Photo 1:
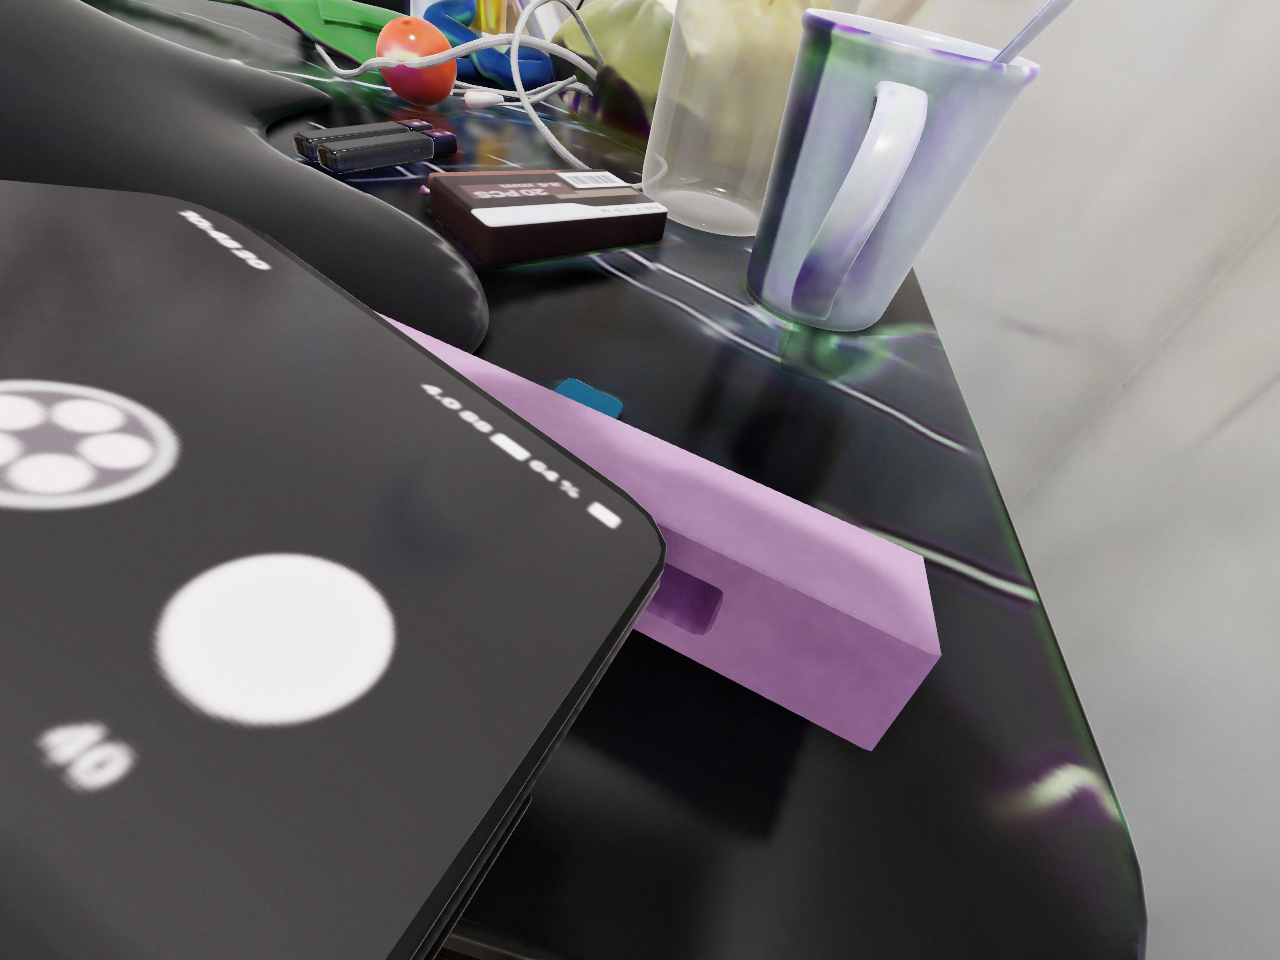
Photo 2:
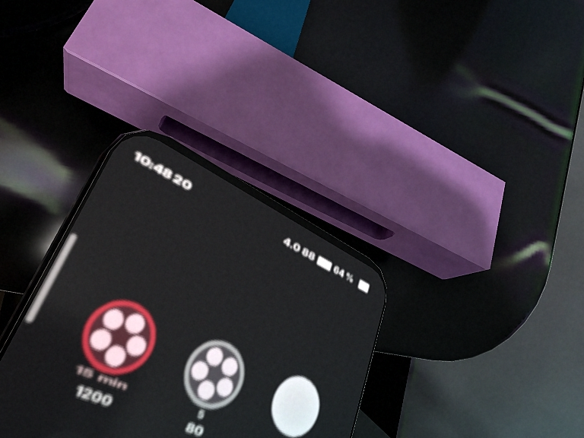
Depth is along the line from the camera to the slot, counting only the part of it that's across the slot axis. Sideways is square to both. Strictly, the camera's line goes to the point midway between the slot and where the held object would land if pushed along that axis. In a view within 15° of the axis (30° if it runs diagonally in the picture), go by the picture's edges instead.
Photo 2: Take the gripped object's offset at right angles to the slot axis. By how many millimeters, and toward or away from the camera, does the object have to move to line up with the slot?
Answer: 25.6 mm away from the camera.

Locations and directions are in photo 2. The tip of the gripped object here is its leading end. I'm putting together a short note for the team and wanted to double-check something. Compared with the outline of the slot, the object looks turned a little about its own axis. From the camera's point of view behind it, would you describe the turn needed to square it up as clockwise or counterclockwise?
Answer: Counterclockwise

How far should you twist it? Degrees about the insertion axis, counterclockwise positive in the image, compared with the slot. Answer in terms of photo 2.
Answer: +11.7

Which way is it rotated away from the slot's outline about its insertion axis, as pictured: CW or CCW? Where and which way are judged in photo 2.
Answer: CW
